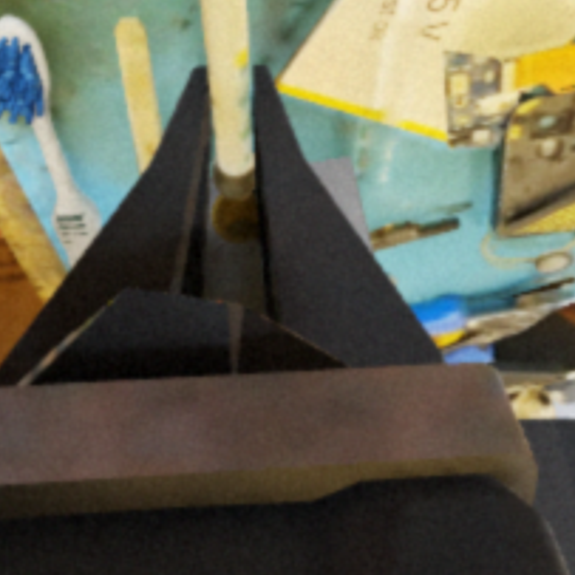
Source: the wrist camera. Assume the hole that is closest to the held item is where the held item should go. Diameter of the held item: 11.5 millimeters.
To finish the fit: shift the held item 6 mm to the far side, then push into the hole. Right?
Not yet. That move goes the wrong way. Swing the held item's tail end 6° to the near side, pivoting on its leading end. Move the held item 6 mm to the near side. Then slide it straight in.
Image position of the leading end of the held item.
(236, 185)
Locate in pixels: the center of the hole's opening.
(240, 213)
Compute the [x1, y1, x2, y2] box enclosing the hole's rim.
[216, 190, 263, 238]
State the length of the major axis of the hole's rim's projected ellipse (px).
49
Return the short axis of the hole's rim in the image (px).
47
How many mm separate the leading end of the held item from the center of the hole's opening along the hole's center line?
4 mm
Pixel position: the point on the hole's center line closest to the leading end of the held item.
(239, 209)
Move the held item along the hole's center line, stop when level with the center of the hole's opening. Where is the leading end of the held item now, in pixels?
(236, 190)
